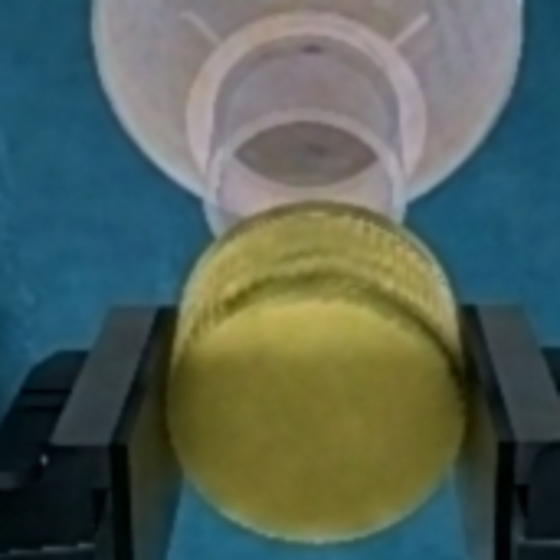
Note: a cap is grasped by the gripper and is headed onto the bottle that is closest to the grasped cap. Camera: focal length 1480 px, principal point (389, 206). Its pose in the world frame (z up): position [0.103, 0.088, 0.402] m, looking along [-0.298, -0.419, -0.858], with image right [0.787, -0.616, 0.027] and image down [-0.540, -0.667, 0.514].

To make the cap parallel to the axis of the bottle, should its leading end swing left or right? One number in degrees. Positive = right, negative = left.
0
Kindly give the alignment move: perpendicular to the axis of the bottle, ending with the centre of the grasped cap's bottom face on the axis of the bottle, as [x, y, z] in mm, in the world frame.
[-0.3, 2.7, 0.0]
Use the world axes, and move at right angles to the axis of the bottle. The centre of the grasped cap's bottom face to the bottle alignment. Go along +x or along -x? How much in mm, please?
-x, 0.3 mm
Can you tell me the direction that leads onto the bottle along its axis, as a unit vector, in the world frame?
[0.00, 0.00, -1.00]
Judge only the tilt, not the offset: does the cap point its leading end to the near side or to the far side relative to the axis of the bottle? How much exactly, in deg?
far side, 9°
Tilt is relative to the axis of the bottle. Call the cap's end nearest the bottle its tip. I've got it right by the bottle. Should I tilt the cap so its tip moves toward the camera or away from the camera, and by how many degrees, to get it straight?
Tip toward the camera, 9°
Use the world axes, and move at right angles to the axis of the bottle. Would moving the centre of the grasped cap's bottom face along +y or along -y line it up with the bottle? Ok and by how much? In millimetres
+y, 2.7 mm
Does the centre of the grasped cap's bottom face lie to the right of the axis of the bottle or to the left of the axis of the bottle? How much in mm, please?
right, 2.0 mm
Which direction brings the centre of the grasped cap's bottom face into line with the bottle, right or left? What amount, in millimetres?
left, 2.0 mm
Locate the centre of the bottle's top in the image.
(305, 199)
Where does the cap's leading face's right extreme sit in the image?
(455, 332)
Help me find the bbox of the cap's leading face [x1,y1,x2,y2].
[179, 201, 454, 448]
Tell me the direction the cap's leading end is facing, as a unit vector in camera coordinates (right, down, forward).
[-0.04, -0.37, 0.93]
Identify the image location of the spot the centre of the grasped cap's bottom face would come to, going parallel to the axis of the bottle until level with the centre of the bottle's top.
(320, 212)
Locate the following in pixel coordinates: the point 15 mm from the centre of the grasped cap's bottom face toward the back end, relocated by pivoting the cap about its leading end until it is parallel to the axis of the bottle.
(315, 414)
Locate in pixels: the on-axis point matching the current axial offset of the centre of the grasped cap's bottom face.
(300, 314)
